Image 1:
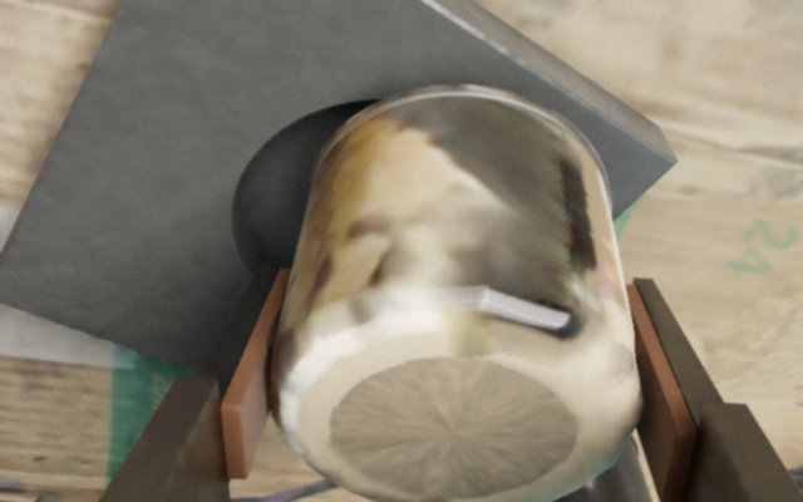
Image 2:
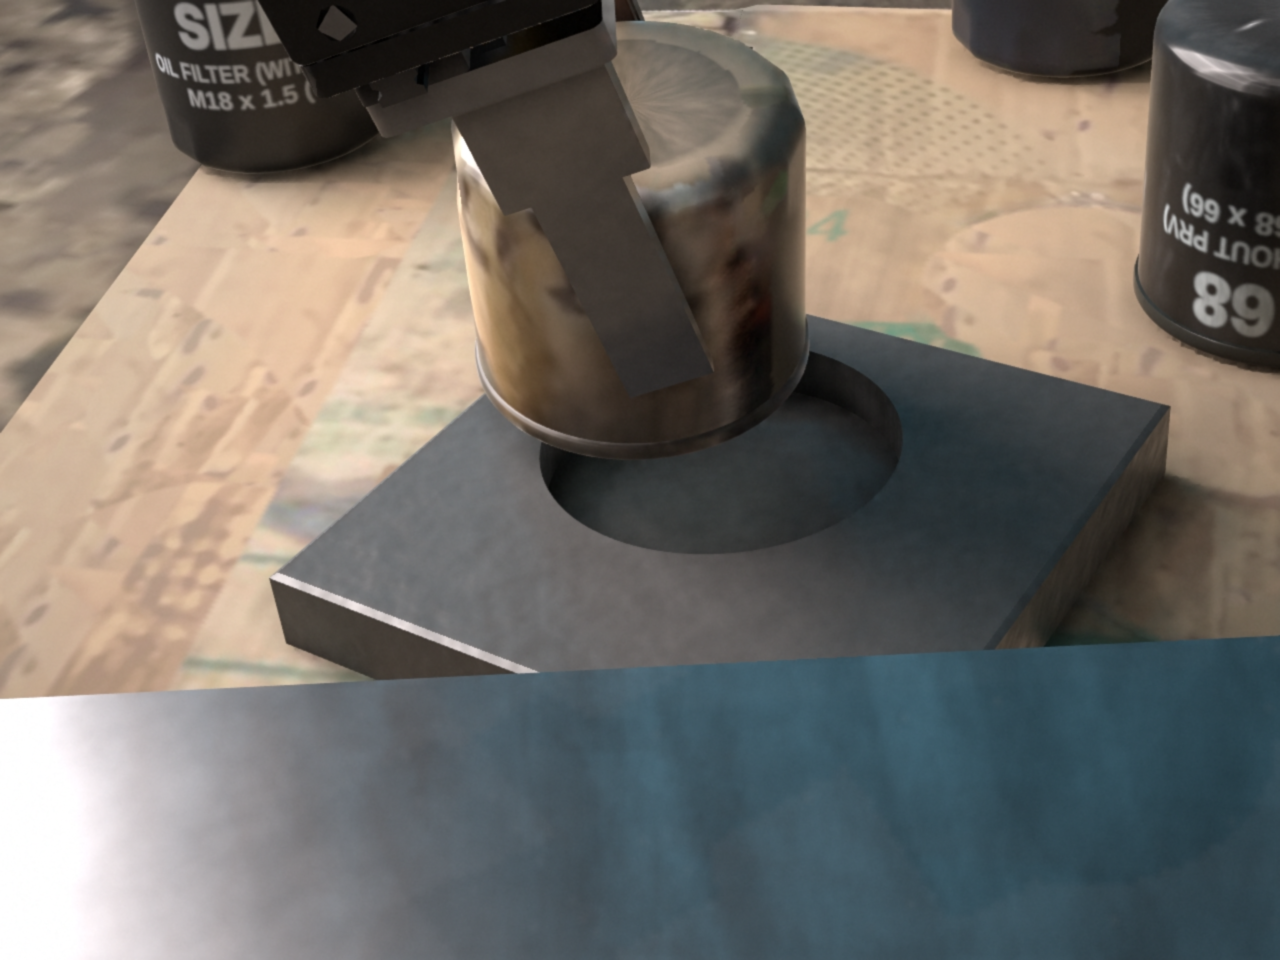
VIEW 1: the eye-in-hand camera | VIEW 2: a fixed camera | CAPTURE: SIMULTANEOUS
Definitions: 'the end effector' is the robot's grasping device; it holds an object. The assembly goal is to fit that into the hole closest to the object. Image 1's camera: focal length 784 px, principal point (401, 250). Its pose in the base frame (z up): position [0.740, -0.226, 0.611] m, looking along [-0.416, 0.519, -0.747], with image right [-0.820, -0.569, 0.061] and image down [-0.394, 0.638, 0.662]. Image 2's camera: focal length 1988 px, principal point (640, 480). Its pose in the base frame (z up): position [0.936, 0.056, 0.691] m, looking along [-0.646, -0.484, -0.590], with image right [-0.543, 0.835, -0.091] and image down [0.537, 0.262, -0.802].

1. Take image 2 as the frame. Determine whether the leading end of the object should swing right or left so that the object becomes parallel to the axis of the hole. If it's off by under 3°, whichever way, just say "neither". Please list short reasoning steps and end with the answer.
Leading end at (642, 353)
10 mm back along its center line: (640, 314)
If it were straight, that would be at (638, 311)
The difference has a component of 1.6 px right
At about 4.98 px/mm, that's 1.6 / 4.98 = 0.3 mm
Its back end leans asin(0.3 / 10) = 2° that way, so its leading end points left
So: neither
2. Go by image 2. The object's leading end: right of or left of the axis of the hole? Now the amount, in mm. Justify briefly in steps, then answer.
Leading end at (642, 353), hole at (719, 440)
Gap along the axis ≈ 11.3 mm
Pushed straight in, it lands at (647, 398)
Its miss has a component of 68.0 px left
Scale that way ≈ 4.91 px/mm
Offset = 68.0 / 4.91 = 13.8 mm
So: Left, 13.8 mm
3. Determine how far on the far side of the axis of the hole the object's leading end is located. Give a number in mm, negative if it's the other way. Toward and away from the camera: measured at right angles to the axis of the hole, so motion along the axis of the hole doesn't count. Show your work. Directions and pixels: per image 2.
Image 2: leading end at (642, 353), hole at (719, 440)
Image 1: leading end at (456, 208), hole at (379, 227)
Let g be the gap along the axis, d the offset away from image 2's camera, and s the offset to the right in image 2
s ≈ -13.8 mm
In image 2 it looks 19.1 mm out along the axis: 0.82 g + 0.58 d + 0.01 s = 19.1
In image 1 it looks 17.7 mm across the axis (right is positive): 1.0 d - 0.02 s = 17.7
Solving: g = 11.1 mm, d = 17.4 mm
So: 17.4
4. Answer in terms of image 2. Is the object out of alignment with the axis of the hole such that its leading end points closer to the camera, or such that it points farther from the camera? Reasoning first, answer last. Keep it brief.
Leading end at (642, 353)
10 mm back along its center line: (640, 314)
If it were straight, that would be at (638, 311)
The difference has a component of 3.3 px closer to the camera
At about 2.61 px/mm, that's 3.3 / 2.61 = 1.3 mm
Its back end leans asin(1.3 / 10) = 7° that way, so its leading end points farther from the camera
So: Farther
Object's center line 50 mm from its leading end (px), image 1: (452, 386)
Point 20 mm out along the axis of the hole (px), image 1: (383, 282)
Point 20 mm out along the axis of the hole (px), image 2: (712, 356)
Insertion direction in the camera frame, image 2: [0.09, 0.80, 0.59]
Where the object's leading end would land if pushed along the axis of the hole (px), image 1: (451, 179)
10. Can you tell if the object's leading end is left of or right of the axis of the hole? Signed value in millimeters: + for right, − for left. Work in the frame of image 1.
18.7
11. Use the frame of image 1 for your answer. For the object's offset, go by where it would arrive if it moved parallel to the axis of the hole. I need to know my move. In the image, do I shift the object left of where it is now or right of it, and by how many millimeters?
Left of it, 18.7 mm
